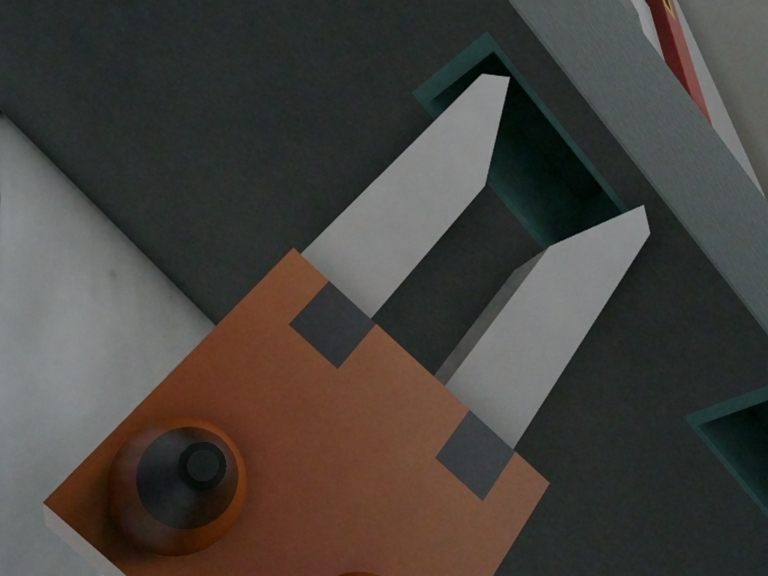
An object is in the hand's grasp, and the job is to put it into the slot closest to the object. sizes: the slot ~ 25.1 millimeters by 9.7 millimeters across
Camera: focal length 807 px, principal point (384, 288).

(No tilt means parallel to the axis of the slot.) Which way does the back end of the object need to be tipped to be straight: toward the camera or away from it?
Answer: The back end needs to be tipped toward the camera.

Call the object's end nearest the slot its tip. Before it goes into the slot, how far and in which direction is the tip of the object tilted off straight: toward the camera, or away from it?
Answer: 19° toward the camera

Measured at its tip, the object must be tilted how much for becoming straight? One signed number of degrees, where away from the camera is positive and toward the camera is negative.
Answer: +19°

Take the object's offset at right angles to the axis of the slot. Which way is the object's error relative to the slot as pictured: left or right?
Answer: Right

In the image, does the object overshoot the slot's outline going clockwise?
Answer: No.

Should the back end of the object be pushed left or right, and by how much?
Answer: Right, 13°

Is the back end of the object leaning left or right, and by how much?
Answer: Left, 13°

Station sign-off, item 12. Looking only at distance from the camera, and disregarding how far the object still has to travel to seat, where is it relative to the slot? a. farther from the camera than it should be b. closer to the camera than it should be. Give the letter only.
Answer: b

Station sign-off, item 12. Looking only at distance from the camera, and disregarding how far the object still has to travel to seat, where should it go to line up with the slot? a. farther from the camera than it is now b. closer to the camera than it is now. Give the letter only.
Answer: a
